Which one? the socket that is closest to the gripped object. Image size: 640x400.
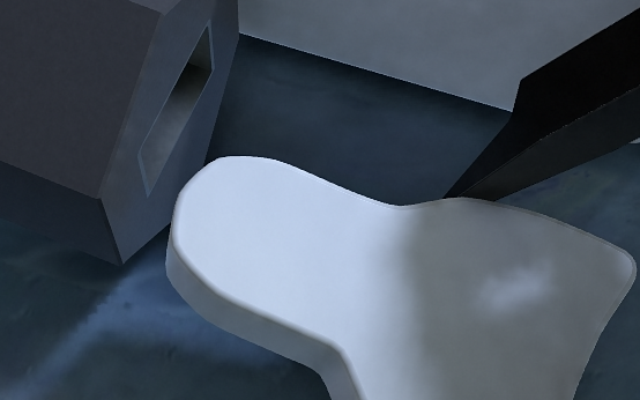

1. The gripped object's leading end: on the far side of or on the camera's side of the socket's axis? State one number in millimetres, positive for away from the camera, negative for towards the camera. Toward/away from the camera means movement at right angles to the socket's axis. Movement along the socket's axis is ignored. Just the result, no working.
-9.0
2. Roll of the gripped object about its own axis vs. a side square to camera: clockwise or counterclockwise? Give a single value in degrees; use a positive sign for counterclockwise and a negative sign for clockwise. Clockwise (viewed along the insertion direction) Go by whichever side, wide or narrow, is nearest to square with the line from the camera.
-20
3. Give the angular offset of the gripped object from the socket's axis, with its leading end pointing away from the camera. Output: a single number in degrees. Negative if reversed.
-7
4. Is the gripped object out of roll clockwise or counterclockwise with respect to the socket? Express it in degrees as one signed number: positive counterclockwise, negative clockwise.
-1
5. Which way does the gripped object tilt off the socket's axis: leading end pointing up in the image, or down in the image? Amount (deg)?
up, 3°
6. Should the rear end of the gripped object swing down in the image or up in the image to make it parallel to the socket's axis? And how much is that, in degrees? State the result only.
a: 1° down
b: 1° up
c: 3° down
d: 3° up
d
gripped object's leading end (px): (175, 209)
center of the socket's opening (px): (178, 108)
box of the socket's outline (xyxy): [140, 23, 212, 192]
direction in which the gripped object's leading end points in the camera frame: [-0.91, -0.42, 0.00]
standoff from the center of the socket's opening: 9.0 mm
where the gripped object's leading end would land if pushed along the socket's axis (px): (132, 192)
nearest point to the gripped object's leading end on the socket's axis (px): (220, 124)
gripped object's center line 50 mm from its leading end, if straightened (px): (427, 309)
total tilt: 8°
